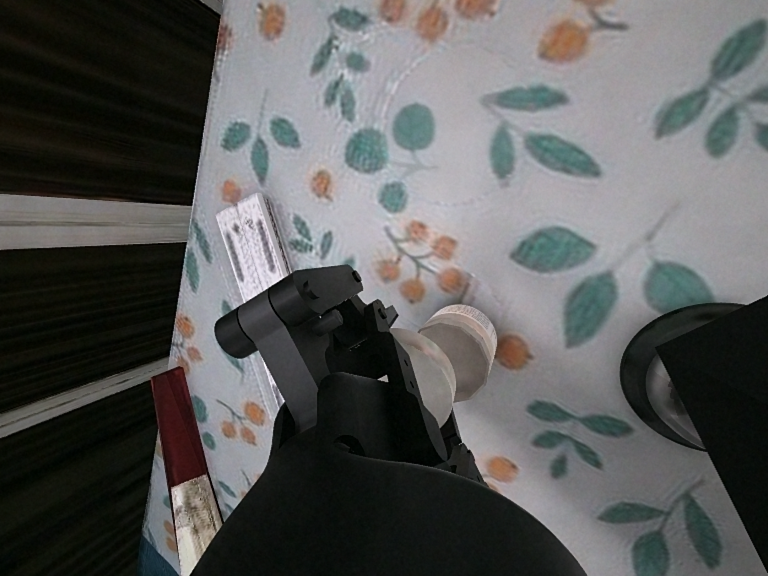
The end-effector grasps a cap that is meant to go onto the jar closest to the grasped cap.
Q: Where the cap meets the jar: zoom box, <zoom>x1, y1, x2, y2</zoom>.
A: <zoom>290, 240, 520, 470</zoom>
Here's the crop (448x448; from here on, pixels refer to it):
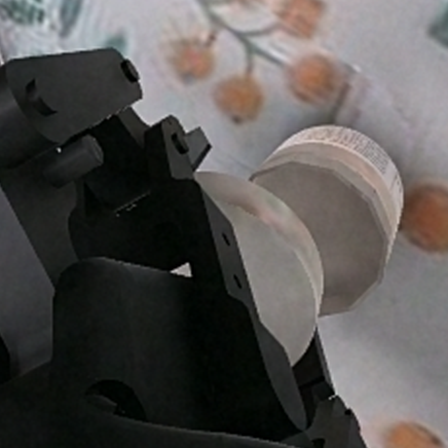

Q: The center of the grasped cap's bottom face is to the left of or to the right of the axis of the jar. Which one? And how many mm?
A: 15.6 mm left
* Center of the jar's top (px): (302, 240)

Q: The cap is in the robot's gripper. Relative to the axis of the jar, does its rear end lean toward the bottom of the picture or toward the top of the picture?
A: Down
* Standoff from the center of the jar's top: 31.5 mm
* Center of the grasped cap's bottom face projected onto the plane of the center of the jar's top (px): (252, 223)

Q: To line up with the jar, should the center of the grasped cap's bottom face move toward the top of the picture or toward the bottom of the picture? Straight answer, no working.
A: Down

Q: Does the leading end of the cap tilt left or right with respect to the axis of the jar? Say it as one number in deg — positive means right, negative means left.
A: -6

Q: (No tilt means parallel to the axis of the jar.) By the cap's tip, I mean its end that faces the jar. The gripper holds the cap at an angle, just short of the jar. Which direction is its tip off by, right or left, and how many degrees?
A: Left, 6 degrees
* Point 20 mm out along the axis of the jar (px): (285, 269)
